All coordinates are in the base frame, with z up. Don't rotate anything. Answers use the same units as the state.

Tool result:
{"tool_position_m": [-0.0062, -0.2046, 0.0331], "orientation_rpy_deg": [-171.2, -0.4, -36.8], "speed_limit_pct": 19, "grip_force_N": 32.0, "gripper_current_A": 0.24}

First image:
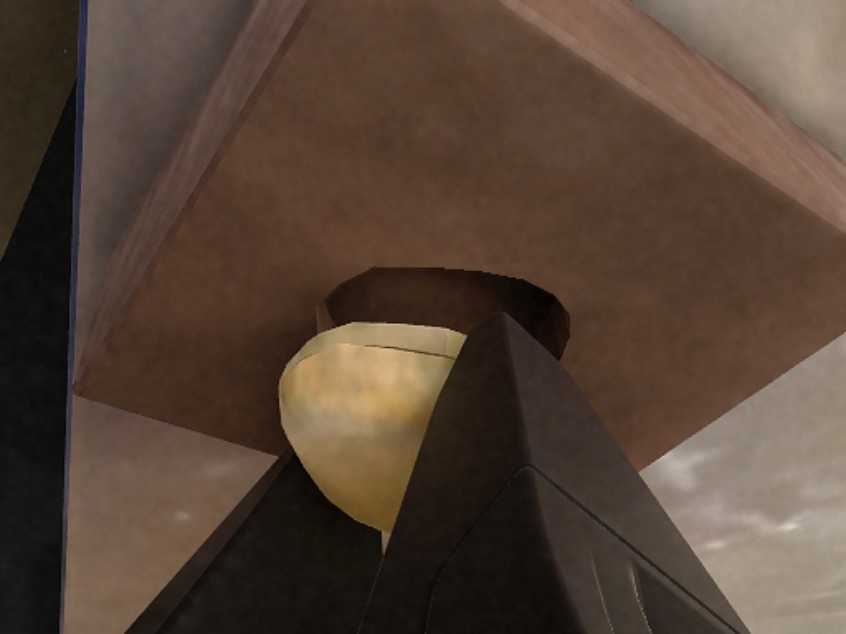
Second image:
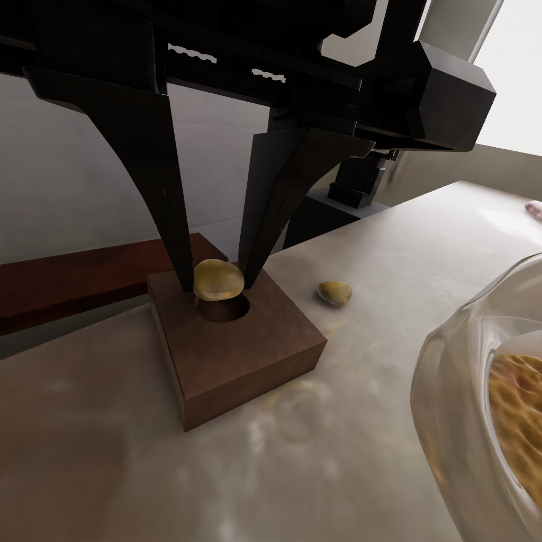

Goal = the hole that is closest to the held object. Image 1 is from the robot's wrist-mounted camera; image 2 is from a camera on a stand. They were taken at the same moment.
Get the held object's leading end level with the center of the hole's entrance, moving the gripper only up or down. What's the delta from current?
[0.0000, 0.0000, -0.0066]
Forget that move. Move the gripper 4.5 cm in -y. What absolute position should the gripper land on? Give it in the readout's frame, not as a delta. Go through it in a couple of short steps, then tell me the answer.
Now at [-0.0062, -0.2046, 0.0331]
Move by [0.0000, -0.0450, 0.0000]
x: -0.0062 + 0.0000 = -0.0062
y: -0.2046 - 0.0450 = -0.2496
z: 0.0331 + 0.0000 = 0.0331
Answer: [-0.0062, -0.2496, 0.0331]
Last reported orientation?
[-171.2, -0.4, -36.8]
